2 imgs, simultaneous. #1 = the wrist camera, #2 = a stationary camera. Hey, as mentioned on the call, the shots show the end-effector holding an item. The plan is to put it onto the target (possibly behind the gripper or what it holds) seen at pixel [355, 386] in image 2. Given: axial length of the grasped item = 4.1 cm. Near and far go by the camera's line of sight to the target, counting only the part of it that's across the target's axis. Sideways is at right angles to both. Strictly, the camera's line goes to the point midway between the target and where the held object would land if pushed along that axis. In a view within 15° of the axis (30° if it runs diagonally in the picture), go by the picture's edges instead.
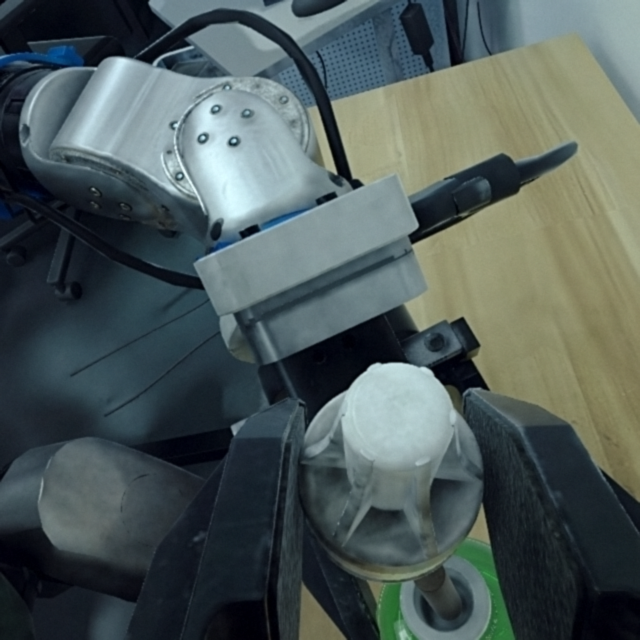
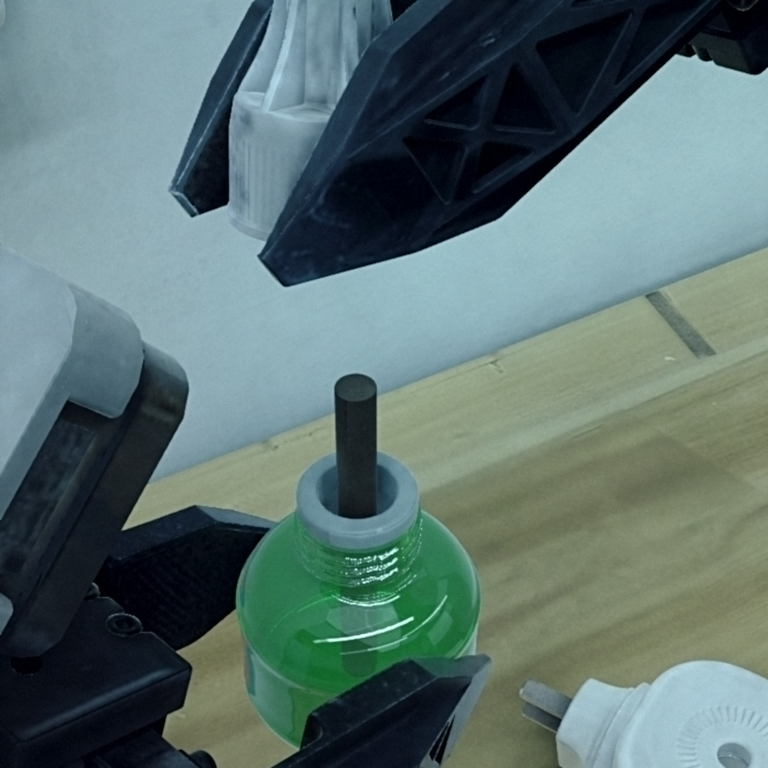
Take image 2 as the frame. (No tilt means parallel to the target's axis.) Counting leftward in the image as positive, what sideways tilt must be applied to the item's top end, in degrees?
4°
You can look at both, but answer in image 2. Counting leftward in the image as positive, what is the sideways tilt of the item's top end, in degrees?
-4°
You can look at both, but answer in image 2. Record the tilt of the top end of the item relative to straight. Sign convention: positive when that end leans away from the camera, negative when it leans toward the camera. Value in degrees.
16°
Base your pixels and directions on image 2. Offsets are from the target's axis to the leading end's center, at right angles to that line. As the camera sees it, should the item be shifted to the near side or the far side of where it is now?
the far side
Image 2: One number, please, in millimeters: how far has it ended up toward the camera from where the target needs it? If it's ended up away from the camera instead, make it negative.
+3.3 mm
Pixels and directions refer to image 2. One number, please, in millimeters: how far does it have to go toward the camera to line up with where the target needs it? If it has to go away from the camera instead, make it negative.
-3.3 mm
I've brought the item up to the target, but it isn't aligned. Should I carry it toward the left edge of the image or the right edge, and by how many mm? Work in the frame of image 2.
The right edge, 3.6 mm
